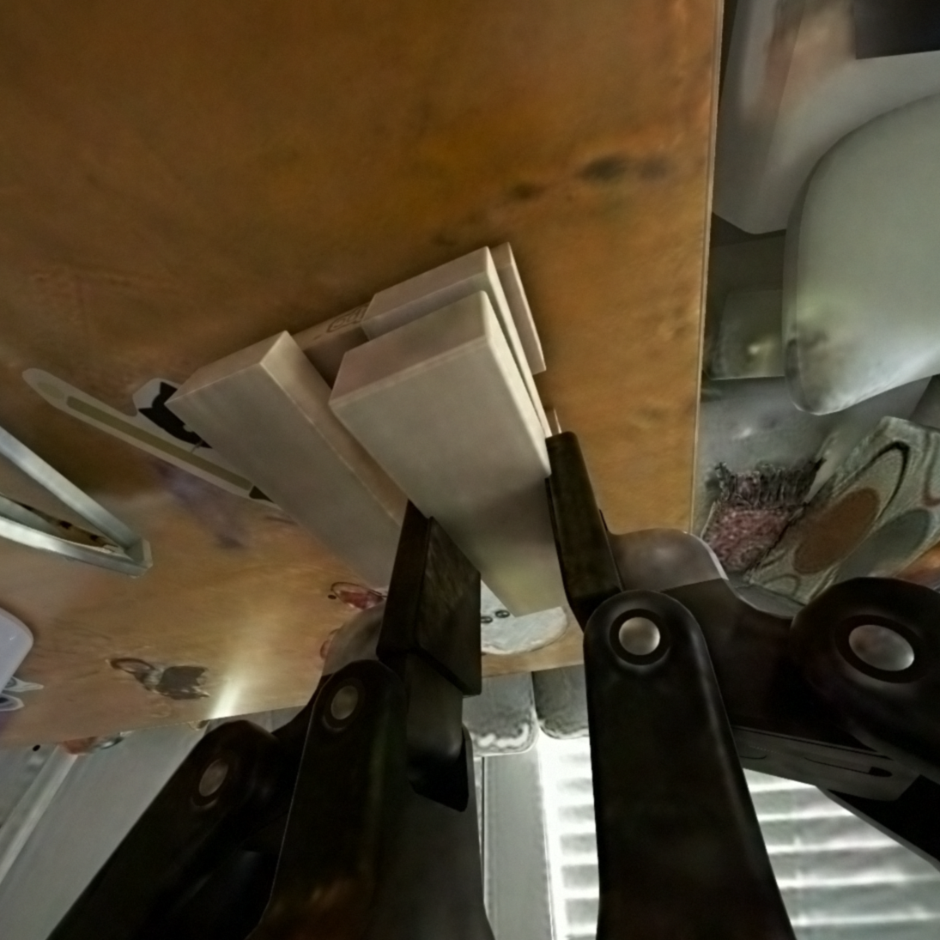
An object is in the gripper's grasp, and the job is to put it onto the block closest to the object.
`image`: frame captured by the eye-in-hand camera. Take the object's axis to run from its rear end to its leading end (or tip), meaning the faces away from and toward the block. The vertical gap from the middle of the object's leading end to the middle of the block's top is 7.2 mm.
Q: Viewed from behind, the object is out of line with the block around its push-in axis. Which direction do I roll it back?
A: Clockwise
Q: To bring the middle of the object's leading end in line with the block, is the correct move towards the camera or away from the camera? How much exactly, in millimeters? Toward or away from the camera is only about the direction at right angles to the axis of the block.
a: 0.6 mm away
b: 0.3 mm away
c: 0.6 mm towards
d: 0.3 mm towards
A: a
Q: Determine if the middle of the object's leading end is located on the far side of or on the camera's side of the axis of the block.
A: camera's side
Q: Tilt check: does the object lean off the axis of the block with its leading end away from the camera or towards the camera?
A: towards
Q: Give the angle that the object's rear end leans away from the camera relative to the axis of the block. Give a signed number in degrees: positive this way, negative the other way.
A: 3
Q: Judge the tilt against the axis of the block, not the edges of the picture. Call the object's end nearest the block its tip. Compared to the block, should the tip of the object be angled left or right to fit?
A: Right.
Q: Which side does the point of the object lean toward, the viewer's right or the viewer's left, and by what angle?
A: The viewer's left, 3°
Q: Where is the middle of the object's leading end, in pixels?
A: [501, 476]
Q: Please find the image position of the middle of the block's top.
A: [497, 457]
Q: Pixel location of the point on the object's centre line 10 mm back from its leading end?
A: [505, 512]
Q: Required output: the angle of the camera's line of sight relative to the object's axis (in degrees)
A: 46°
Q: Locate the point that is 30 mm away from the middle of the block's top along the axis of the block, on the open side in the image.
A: [502, 565]
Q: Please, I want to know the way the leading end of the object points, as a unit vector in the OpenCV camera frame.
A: [-0.08, -0.75, 0.66]
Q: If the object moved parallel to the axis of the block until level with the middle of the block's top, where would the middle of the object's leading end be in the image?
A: [500, 455]
